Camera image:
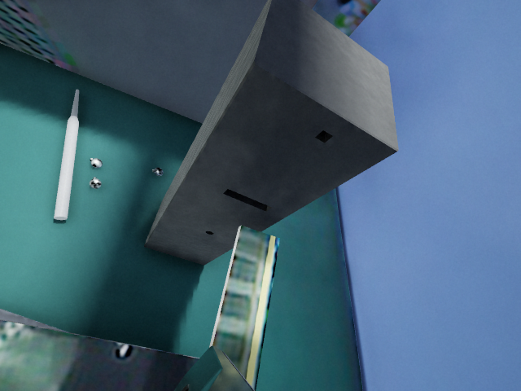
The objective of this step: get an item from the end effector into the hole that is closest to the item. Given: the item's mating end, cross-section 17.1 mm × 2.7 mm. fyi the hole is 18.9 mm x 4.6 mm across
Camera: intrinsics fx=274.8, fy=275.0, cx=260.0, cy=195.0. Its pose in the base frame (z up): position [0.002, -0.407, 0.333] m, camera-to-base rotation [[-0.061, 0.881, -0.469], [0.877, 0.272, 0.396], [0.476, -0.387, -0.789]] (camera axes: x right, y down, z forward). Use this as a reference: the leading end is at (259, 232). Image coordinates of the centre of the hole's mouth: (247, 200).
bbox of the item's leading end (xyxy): [238, 224, 280, 239]
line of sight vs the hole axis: 61°
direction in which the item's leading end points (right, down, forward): [0.18, -0.87, 0.47]
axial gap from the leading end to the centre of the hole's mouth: 8.3 mm
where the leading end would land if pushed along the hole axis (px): (263, 213)
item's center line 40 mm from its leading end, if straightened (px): (239, 348)
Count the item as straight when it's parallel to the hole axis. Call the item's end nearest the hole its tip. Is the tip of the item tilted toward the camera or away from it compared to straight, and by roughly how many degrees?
Toward the camera, 3°
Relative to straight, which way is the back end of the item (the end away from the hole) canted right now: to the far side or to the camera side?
Far side
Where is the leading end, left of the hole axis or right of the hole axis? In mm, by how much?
right, 6.8 mm
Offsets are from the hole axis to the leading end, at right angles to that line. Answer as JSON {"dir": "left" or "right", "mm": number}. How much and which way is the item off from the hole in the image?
{"dir": "right", "mm": 6.8}
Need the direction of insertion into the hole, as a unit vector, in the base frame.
[-0.99, 0.11, 0.00]
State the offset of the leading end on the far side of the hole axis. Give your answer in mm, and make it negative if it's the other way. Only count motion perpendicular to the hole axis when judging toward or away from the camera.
8.3
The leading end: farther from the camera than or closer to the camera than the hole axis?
farther
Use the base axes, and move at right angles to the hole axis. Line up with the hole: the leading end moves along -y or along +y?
-y
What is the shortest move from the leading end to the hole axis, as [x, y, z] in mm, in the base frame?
[-1.1, -9.4, 5.1]
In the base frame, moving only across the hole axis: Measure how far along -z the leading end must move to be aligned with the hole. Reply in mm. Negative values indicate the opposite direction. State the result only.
-5.1
